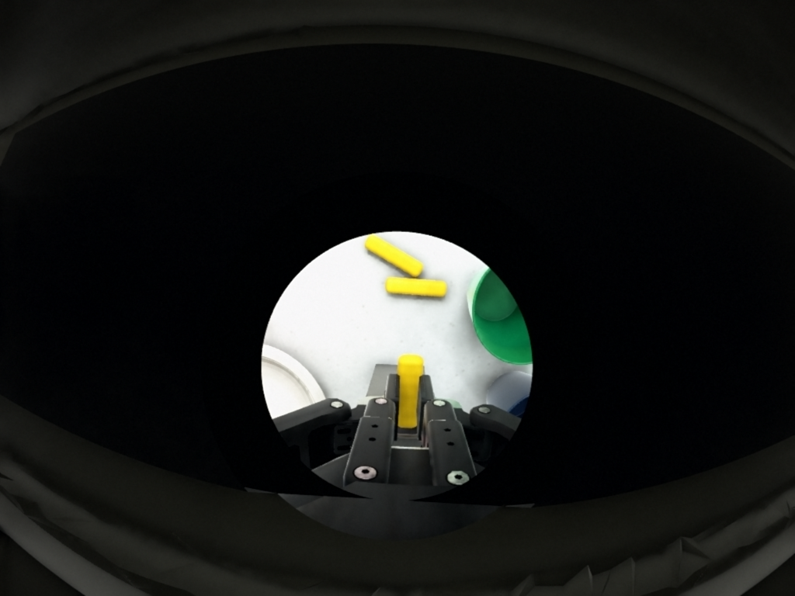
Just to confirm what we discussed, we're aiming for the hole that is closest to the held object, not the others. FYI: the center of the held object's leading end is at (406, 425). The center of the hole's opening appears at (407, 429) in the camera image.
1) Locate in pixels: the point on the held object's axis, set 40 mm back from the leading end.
(410, 365)

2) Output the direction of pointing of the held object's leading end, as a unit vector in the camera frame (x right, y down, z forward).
[-0.05, 0.96, 0.27]

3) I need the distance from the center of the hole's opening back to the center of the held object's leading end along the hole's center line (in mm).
4 mm

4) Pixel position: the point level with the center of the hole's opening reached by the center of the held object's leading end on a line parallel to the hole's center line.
(406, 430)

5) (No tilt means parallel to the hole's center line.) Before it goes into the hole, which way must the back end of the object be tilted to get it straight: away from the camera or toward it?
The back end must be tilted 8.1° away from the camera.

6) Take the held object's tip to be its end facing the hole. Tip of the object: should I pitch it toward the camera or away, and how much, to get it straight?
Toward, 8.1°

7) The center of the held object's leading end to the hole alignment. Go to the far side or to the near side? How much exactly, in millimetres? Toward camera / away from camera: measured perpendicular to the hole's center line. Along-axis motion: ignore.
Far side, 2 mm
